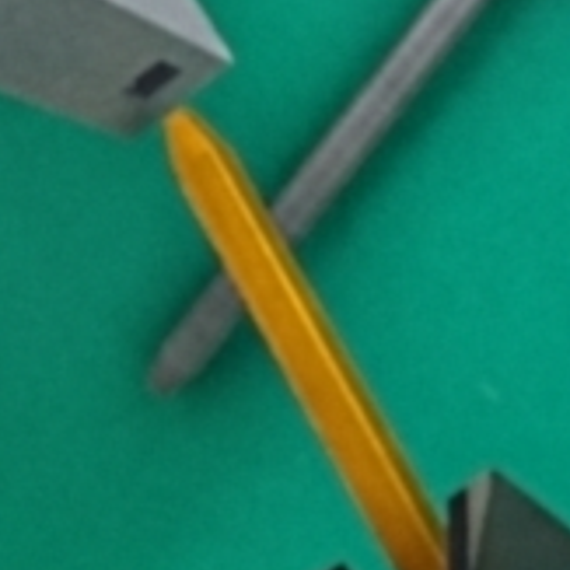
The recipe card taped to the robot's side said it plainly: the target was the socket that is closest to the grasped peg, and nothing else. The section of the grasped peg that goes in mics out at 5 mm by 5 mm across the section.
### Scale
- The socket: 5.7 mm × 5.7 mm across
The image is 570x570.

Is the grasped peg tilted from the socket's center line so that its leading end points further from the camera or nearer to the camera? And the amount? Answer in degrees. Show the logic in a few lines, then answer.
If it were straight, the grasped peg would be seen about 67° from end-on
It's seen about 72° from end-on
Its tail end leans 72 - 67 = 5° further from the camera, so its leading end points nearer to the camera
So: 5° nearer
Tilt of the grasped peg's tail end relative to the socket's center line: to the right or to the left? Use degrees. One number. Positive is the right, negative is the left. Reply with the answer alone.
-2
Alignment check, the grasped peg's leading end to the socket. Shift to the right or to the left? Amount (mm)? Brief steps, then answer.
Leading end at (176, 113), socket at (151, 81)
Gap along the axis ≈ 4.7 mm
Pushed straight in, it lands at (155, 78)
Its miss has a component of 4.6 px to the right
Scale that way ≈ 9.58 px/mm
Offset = 4.6 / 9.58 = 0.5 mm
So: 0.5 mm left
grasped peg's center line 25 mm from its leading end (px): (291, 318)
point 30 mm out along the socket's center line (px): (292, 314)
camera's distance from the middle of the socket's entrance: 21.3 cm
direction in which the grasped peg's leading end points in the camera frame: [-0.51, -0.80, 0.31]
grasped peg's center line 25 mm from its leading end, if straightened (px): (294, 309)
